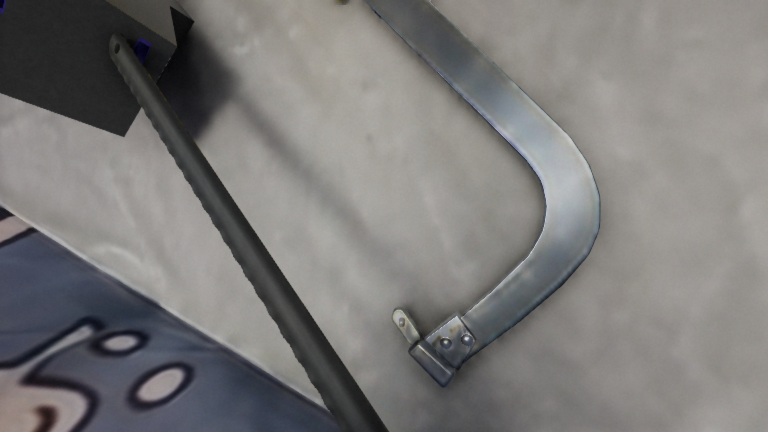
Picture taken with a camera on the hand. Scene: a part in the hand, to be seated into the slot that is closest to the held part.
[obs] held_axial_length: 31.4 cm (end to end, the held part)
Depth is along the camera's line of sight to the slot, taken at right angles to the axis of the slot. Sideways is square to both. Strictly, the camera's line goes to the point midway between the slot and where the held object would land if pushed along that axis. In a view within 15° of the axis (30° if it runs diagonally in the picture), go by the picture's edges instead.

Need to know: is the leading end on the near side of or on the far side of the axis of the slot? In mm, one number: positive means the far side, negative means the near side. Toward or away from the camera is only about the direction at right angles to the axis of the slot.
-5
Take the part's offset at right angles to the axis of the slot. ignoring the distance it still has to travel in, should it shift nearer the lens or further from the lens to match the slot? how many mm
further from the lens, 5 mm
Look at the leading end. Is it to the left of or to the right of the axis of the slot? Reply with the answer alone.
left
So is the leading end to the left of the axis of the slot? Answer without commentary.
yes
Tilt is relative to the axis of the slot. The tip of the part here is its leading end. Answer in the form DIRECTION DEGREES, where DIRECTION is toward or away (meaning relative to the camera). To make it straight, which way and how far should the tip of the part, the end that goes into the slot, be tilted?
away 3
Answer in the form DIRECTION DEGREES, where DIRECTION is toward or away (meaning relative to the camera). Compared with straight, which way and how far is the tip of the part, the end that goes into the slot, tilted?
toward 3
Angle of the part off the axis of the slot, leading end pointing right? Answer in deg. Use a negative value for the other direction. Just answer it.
-17
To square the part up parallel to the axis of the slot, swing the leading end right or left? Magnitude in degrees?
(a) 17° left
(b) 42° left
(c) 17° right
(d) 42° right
c
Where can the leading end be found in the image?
(111, 39)
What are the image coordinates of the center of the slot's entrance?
(138, 59)
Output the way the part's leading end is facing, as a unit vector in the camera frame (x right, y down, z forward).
[-0.63, -0.73, 0.28]
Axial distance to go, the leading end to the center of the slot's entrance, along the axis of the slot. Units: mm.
1 mm
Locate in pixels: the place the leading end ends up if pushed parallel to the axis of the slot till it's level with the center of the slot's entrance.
(112, 37)
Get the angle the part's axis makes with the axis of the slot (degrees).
17°
